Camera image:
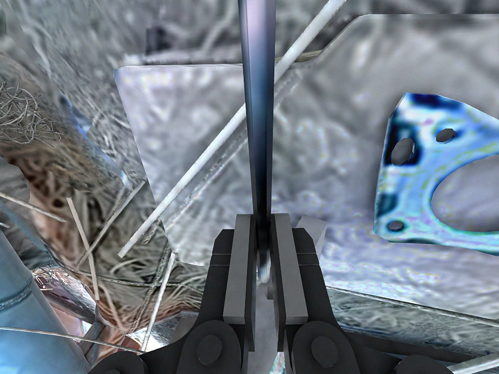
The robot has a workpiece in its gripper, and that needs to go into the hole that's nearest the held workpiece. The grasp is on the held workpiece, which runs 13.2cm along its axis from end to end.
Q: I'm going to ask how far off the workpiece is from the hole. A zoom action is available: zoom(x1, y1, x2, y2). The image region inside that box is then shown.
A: zoom(220, 220, 320, 320)
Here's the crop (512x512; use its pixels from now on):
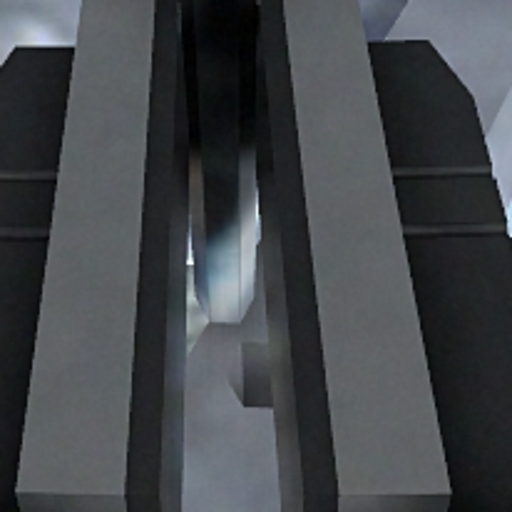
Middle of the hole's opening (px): (262,374)
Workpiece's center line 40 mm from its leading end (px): (219,90)
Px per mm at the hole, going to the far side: 10.1
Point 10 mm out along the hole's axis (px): (261,318)
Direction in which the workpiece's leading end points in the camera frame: [0.06, 0.69, 0.73]
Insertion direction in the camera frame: [0.06, 0.80, 0.60]
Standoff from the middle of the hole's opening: 0.0014 m
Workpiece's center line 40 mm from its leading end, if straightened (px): (213,19)
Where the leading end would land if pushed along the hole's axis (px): (224,304)
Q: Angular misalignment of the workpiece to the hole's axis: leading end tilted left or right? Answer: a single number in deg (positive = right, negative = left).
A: -1
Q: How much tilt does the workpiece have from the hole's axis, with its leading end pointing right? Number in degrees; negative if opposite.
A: -1
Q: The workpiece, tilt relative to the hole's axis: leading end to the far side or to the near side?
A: Far side
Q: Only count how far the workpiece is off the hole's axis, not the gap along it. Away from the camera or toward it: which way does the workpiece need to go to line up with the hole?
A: toward
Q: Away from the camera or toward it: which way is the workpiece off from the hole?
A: away
